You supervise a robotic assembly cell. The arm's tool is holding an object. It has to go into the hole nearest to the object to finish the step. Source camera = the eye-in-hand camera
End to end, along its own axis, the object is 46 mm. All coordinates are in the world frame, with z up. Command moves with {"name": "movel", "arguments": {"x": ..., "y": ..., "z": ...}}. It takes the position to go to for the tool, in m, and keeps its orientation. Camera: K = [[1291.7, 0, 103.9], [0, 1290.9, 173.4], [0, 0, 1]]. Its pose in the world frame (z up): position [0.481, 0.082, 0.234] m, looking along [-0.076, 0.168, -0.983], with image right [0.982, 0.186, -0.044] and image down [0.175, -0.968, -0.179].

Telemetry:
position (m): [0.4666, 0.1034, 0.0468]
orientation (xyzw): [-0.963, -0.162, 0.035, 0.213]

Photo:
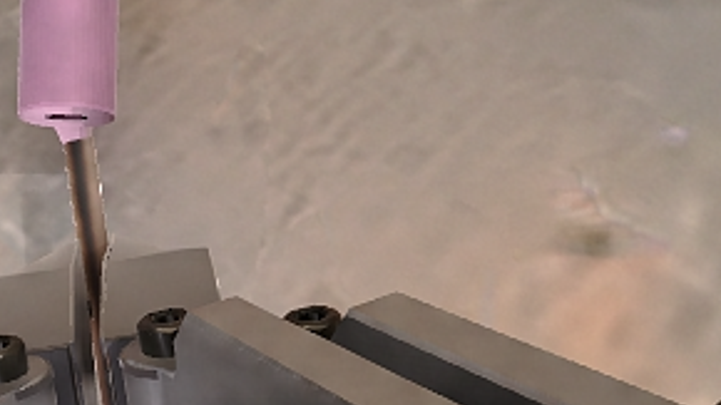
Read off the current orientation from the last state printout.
[-0.963, -0.162, 0.035, 0.213]
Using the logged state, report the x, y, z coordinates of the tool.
[0.4666, 0.1034, 0.0468]
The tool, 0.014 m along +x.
{"name": "movel", "arguments": {"x": 0.4806, "y": 0.1034, "z": 0.0468}}
